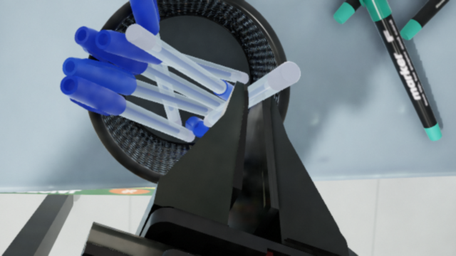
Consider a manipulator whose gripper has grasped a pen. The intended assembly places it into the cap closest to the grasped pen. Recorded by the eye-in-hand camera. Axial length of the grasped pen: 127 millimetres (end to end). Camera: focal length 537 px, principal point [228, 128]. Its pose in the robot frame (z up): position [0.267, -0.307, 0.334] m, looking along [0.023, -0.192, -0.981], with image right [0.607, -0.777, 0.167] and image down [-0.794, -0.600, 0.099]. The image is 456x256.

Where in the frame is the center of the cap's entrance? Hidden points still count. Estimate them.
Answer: [200, 129]
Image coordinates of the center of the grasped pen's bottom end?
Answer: [204, 124]
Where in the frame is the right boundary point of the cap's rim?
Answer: [207, 129]
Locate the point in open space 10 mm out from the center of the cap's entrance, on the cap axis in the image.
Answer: [202, 131]
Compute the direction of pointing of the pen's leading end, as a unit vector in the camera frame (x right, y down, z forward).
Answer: [-0.26, 0.13, 0.96]
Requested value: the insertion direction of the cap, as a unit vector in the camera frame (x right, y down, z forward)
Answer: [-0.17, -0.10, 0.98]
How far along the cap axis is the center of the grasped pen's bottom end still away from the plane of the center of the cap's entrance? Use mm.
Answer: Unclear from nearly end-on: roughly 0 to 28 mm. A side view would settle it.
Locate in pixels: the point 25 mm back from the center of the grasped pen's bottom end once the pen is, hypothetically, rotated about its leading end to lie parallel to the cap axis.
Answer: [210, 129]
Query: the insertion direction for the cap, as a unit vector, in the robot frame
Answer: [0.00, 0.00, -1.00]
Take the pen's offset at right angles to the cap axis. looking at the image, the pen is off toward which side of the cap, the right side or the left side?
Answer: the right side
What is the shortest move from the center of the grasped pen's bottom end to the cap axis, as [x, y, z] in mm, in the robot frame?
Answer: [-3.2, -0.3, 0.0]
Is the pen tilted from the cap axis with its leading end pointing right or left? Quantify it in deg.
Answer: 6° left
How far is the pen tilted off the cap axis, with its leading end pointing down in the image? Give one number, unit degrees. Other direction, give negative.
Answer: 13
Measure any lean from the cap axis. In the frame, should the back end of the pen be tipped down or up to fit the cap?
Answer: down
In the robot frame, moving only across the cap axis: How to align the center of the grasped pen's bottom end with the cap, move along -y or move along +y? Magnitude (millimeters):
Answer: 0.3 mm -y
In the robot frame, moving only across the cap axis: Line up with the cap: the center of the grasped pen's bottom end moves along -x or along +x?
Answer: -x
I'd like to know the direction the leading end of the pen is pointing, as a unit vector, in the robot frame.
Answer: [-0.24, -0.06, -0.97]
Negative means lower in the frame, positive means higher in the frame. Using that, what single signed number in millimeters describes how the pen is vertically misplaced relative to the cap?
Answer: +2.7 mm
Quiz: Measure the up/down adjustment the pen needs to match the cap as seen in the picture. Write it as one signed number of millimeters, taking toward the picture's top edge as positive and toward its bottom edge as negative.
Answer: -2.7 mm
